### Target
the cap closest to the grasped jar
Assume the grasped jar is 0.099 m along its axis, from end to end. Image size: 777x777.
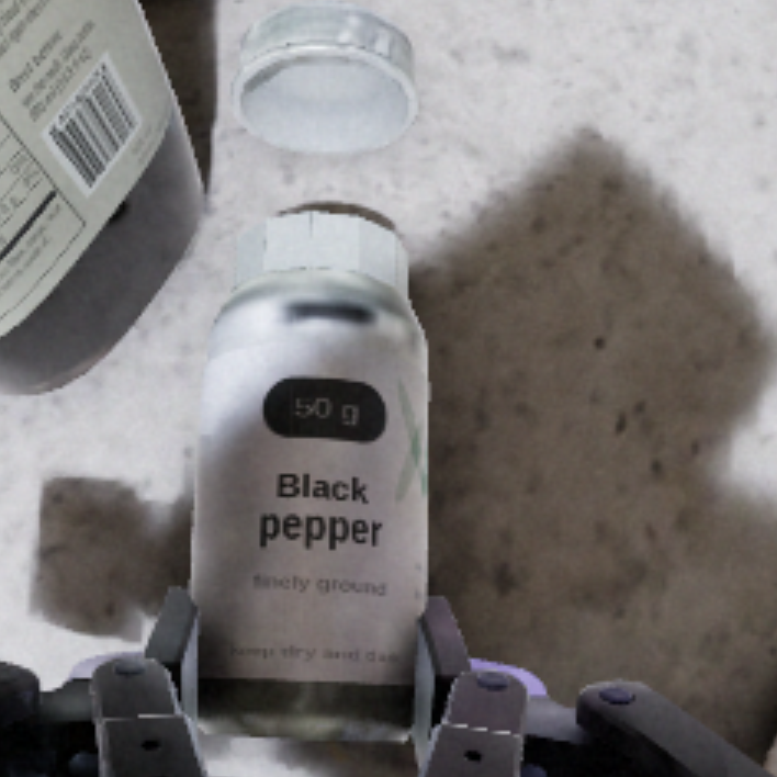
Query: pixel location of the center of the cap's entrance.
(324, 105)
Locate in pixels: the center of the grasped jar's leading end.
(320, 255)
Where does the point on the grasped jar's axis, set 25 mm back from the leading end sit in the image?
(317, 364)
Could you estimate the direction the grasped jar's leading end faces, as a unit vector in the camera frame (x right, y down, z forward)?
[0.05, -0.96, 0.26]
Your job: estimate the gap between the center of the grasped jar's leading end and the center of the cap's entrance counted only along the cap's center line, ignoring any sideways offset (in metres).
0.0366 m
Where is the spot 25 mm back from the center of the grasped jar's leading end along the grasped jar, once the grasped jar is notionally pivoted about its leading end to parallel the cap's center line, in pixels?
(316, 365)
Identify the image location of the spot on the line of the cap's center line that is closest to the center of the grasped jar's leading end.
(319, 245)
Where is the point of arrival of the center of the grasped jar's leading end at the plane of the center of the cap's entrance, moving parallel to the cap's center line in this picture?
(325, 116)
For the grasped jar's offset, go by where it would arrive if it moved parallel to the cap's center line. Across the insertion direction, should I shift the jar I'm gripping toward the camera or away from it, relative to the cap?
I should shift it toward the camera.
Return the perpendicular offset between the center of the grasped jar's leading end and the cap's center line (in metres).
0.0045 m
